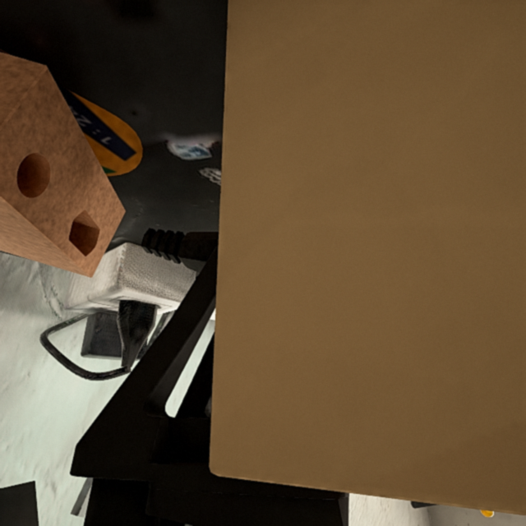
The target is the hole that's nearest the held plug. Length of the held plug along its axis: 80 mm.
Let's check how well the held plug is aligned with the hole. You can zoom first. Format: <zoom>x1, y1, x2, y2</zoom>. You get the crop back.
<zoom>20, 70, 240, 290</zoom>
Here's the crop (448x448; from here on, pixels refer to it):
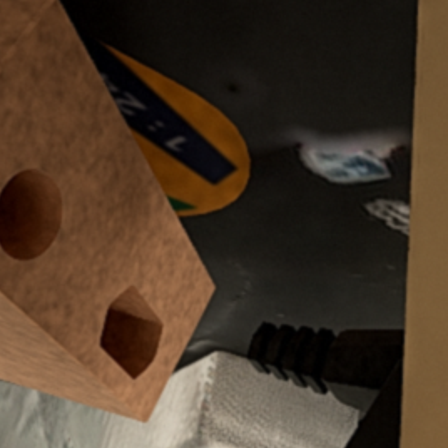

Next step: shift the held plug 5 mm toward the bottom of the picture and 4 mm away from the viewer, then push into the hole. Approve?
Not yet. Tilt the held plug's back end 3° toward the bottom of the picture and 10° away from the viewer, pivoting on its leading end. Then make that move, and push it straight in.

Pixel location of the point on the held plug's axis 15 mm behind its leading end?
(324, 362)

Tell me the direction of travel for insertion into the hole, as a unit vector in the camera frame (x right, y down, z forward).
[-0.96, -0.29, 0.01]

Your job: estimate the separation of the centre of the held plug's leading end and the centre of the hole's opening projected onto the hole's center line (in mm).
30

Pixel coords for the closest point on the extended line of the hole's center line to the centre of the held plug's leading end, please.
(260, 372)

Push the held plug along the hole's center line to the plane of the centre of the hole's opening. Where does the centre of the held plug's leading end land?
(131, 308)

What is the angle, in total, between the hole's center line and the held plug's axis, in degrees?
11
